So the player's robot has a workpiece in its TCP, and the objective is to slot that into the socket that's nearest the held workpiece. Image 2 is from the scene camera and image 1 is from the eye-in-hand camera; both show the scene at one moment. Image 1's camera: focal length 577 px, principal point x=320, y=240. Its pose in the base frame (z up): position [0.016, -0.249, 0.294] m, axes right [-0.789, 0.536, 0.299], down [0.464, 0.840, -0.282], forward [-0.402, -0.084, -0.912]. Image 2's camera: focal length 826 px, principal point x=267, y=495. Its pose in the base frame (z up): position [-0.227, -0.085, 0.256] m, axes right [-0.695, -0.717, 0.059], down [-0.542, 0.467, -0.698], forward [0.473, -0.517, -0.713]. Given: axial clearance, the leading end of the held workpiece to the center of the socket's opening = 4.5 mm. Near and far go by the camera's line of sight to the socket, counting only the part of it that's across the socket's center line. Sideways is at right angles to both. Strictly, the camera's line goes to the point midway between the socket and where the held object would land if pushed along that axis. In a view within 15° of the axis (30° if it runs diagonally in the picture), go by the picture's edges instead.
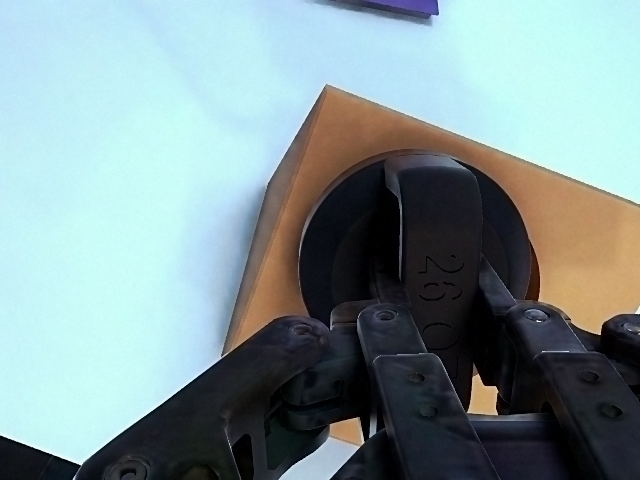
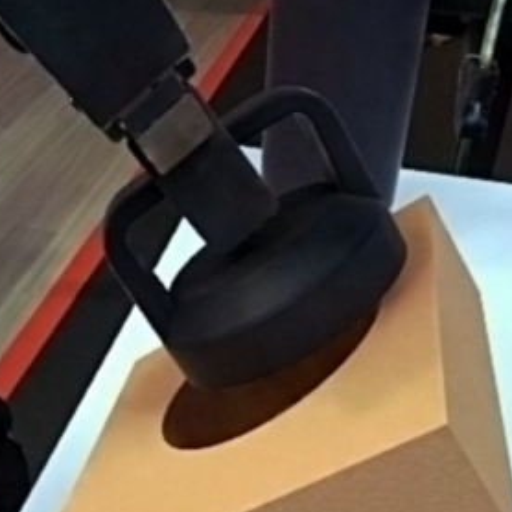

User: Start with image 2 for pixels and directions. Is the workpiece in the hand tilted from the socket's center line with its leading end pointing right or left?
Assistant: left
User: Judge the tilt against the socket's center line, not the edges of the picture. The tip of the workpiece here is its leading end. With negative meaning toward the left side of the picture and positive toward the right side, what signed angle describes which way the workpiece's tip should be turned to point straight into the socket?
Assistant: +2°
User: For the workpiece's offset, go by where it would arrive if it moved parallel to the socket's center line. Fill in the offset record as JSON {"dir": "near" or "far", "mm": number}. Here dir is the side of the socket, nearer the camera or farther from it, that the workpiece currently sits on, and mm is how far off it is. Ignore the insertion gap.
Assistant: {"dir": "far", "mm": 10.3}
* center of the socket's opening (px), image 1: x=433, y=292
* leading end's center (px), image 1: x=407, y=258
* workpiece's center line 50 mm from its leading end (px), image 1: x=436, y=311
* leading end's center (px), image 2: x=291, y=308
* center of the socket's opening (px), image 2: x=266, y=359
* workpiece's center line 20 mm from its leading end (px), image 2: x=257, y=251
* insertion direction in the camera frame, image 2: [0.55, 0.69, 0.47]
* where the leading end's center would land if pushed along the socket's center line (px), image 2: x=299, y=320
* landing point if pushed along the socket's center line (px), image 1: x=406, y=254
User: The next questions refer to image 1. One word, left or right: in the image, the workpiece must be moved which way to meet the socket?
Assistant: right
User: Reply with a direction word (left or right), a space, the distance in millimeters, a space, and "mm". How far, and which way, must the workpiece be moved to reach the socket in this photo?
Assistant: right 3.6 mm
